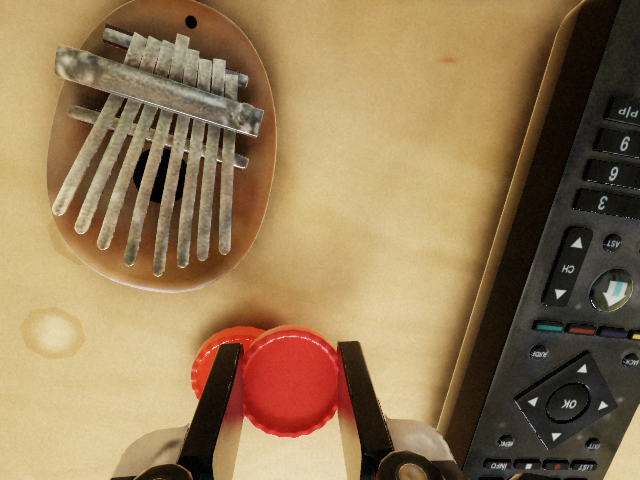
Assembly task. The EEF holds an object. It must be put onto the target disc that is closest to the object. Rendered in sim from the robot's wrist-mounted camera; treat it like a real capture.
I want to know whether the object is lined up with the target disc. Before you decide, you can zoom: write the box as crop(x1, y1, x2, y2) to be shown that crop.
crop(140, 170, 450, 480)
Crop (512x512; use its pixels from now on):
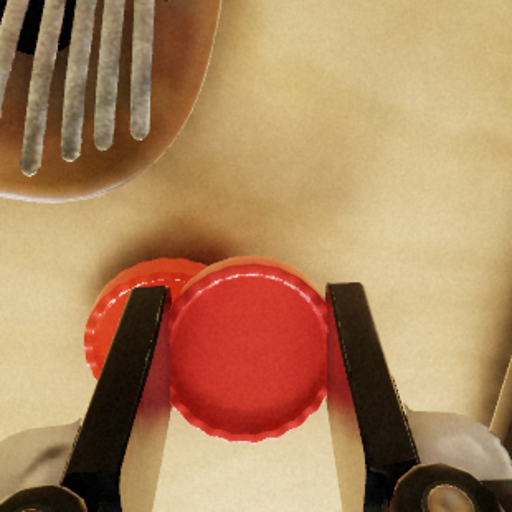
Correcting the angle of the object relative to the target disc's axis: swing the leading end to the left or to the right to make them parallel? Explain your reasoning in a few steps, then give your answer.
Leading end at (249, 339)
10 mm back along its center line: (248, 366)
If it were straight, that would be at (252, 378)
The difference has a component of 4.3 px to the left
At about 5.99 px/mm, that's 4.3 / 5.99 = 0.7 mm
Its tail end leans asin(0.7 / 10) = 4° that way, so its leading end points to the right
Answer: Left
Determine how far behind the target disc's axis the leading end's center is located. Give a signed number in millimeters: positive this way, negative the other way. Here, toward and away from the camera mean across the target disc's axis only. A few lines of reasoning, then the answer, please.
Leading end at (249, 339), target disc at (166, 344)
Gap along the axis ≈ 7.4 mm
Pushed straight on, it lands at (248, 315)
Its miss has a component of 29.8 px toward the viewer
Scale that way ≈ 4.37 px/mm
Offset = 29.8 / 4.37 = 6.8 mm
Answer: -6.8
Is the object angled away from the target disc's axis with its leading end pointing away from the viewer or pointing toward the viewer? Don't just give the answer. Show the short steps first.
Leading end at (249, 339)
10 mm back along its center line: (248, 366)
If it were straight, that would be at (252, 378)
The difference has a component of 11.4 px toward the viewer
At about 5.06 px/mm, that's 11.4 / 5.06 = 2.3 mm
Its tail end leans asin(2.3 / 10) = 13° that way, so its leading end points away from the viewer
Answer: Away
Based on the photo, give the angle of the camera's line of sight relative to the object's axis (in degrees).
24°
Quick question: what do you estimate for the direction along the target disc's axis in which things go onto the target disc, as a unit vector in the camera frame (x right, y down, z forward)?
[-0.12, -0.27, 0.96]
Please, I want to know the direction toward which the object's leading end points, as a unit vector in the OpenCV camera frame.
[-0.07, -0.04, 1.00]
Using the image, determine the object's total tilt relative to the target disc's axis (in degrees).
14°
